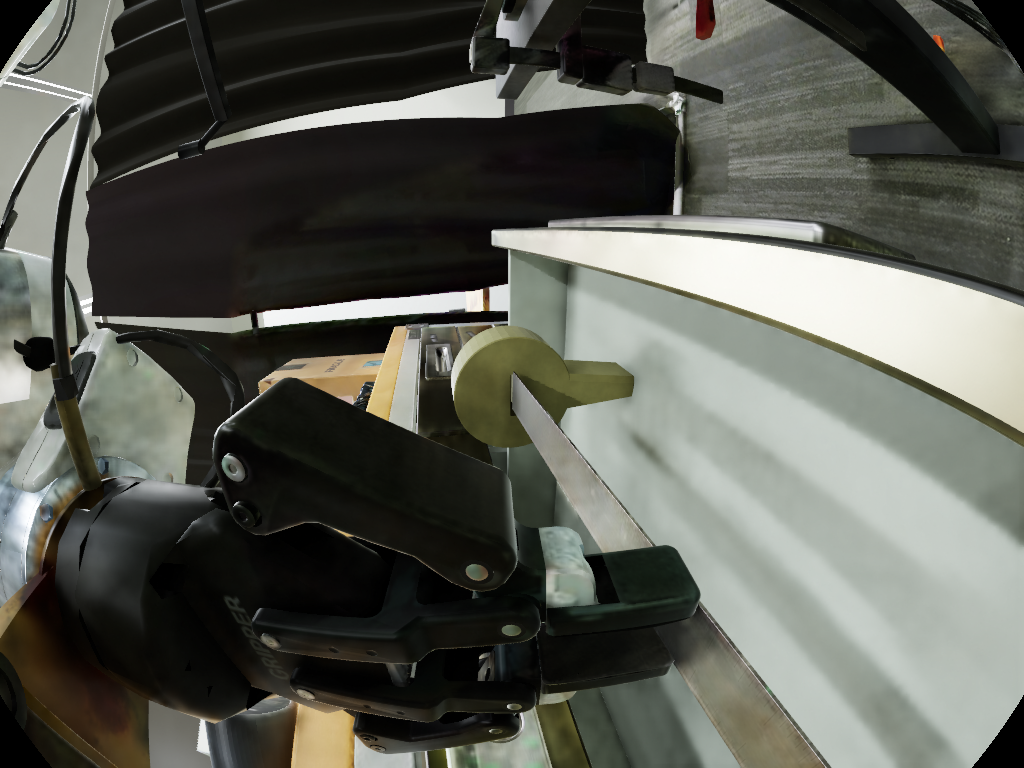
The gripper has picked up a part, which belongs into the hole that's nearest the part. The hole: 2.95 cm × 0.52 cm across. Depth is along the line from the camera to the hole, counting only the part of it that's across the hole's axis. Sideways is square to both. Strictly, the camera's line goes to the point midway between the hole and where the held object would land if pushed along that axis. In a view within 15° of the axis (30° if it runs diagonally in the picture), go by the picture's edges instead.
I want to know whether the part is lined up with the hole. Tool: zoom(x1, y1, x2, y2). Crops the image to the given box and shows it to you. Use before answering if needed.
zoom(470, 340, 640, 510)
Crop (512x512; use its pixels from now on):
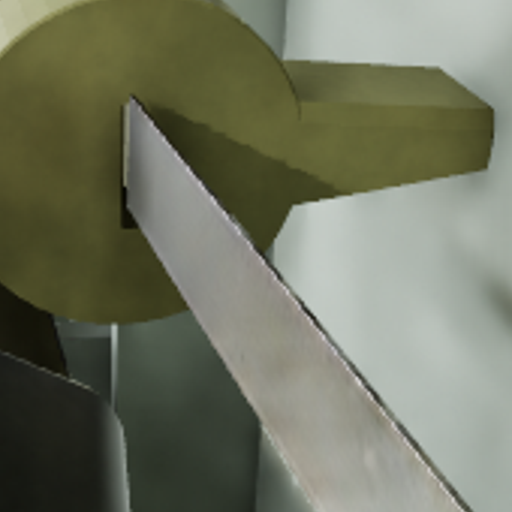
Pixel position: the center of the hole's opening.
(133, 167)
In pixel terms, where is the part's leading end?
(130, 151)
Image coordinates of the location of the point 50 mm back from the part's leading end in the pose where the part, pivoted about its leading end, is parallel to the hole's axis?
(184, 254)
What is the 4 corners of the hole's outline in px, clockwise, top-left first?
(121, 104), (145, 102), (144, 227), (121, 229)
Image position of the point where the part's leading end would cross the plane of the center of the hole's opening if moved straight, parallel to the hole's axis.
(127, 145)
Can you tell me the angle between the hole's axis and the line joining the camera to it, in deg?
25.2 degrees
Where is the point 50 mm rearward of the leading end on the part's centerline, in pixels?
(195, 243)
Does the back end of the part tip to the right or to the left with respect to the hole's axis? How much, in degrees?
right, 3.1 degrees
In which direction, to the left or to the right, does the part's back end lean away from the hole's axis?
right
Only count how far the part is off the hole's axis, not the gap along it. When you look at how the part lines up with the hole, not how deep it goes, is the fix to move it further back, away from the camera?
Yes
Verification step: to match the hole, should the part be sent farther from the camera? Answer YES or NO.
YES
